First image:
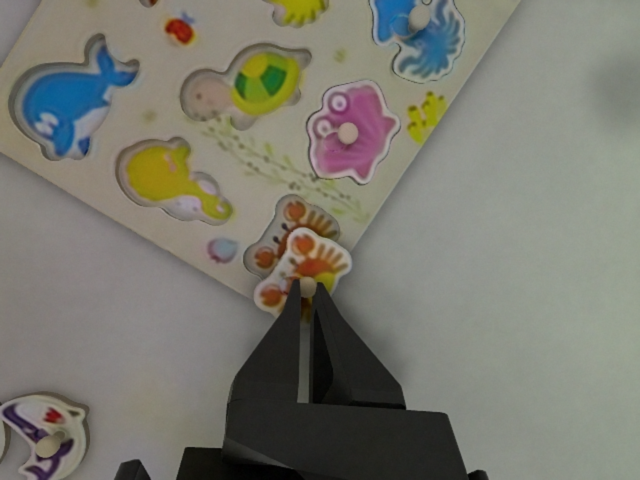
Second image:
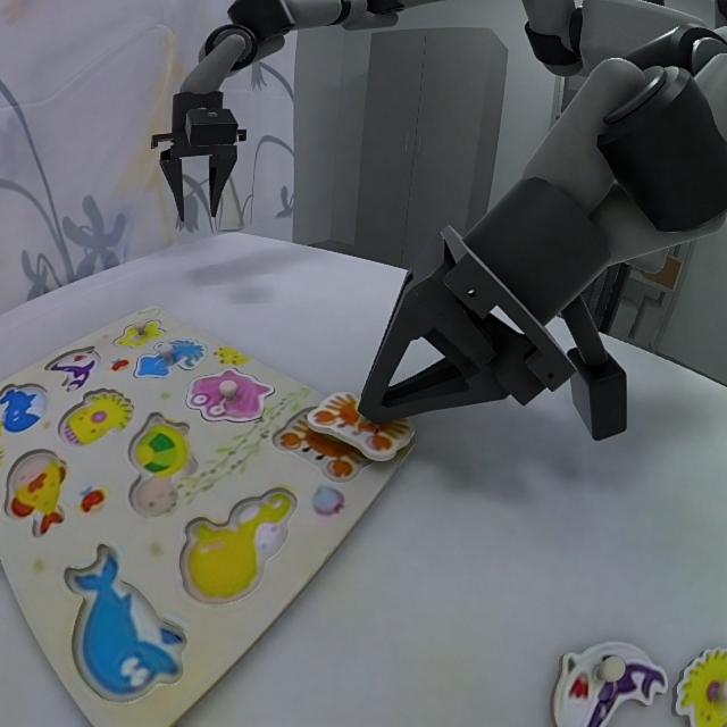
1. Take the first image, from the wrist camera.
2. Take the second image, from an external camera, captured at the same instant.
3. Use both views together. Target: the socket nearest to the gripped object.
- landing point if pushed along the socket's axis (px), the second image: [360, 434]
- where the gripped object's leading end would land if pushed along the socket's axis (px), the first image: [302, 275]
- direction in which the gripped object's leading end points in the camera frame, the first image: [-0.16, -0.13, 0.98]
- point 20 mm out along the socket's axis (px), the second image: [327, 415]
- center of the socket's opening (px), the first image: [291, 245]
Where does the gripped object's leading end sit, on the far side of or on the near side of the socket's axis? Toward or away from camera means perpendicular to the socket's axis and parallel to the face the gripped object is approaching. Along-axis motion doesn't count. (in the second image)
far side
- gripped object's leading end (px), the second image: [361, 425]
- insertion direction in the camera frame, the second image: [-0.08, 0.84, 0.54]
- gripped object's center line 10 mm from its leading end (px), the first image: [304, 283]
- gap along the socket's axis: 7.2 mm
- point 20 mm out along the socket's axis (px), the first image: [290, 249]
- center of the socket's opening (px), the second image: [326, 441]
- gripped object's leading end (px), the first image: [302, 278]
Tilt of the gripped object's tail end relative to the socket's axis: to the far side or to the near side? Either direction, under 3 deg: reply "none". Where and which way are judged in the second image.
far side
